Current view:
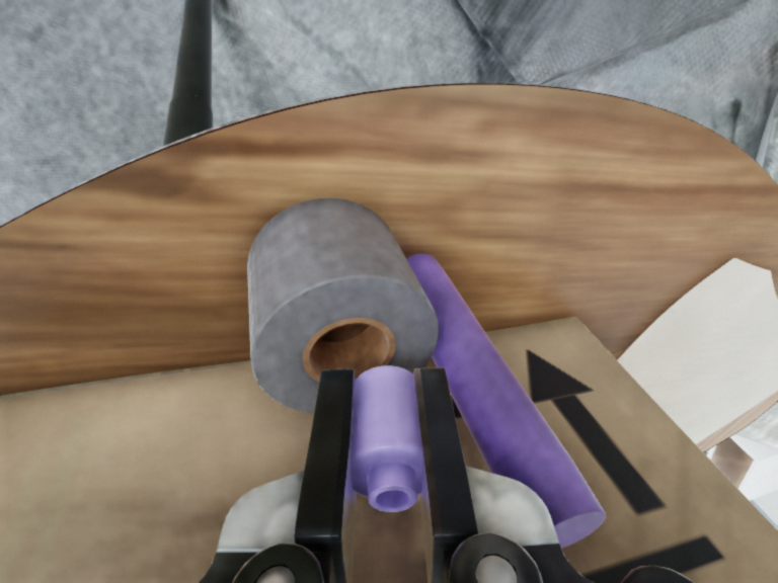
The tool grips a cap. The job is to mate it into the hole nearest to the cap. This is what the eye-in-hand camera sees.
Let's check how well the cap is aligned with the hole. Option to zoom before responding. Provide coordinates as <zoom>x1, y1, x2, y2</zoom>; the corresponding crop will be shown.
<zoom>200, 213, 570, 583</zoom>
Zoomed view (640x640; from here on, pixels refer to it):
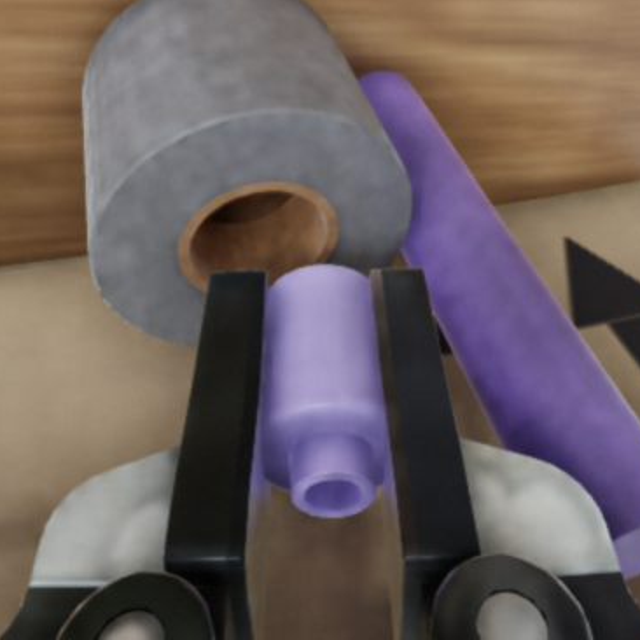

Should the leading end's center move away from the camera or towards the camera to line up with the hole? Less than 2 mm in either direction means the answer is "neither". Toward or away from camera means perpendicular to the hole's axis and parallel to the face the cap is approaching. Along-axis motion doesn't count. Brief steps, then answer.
Leading end at (322, 305), hole at (260, 244)
Gap along the axis ≈ 16.2 mm
Pushed straight in, it lands at (294, 220)
Its miss has a component of 12.1 px towards the camera
Scale that way ≈ 4.7 px/mm
Offset = 12.1 / 4.7 = 2.6 mm
Answer: Away

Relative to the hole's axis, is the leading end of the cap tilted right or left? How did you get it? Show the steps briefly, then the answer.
Leading end at (322, 305)
20 mm back along its center line: (327, 445)
If it were straight, that would be at (370, 443)
The difference has a component of 41.1 px left
At about 9.15 px/mm, that's 41.1 / 9.15 = 4.5 mm
Its back end leans asin(4.5 / 20) = 13° that way, so its leading end points right
Answer: Right

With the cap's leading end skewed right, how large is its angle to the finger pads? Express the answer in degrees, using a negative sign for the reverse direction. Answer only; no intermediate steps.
0

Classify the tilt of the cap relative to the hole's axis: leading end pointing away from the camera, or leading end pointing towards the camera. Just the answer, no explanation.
Away

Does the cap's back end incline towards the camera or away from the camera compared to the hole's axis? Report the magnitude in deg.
5° towards

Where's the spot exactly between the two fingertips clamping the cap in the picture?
(320, 326)

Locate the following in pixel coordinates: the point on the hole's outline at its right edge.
(327, 222)

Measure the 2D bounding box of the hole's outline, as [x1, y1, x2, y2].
[189, 191, 327, 292]

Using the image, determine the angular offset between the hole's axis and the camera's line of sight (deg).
47

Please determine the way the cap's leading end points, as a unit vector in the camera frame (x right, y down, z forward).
[-0.03, -0.58, 0.81]

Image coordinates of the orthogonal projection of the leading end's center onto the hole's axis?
(284, 330)

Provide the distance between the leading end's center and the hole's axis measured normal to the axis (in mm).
6.3

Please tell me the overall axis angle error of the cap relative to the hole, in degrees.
14
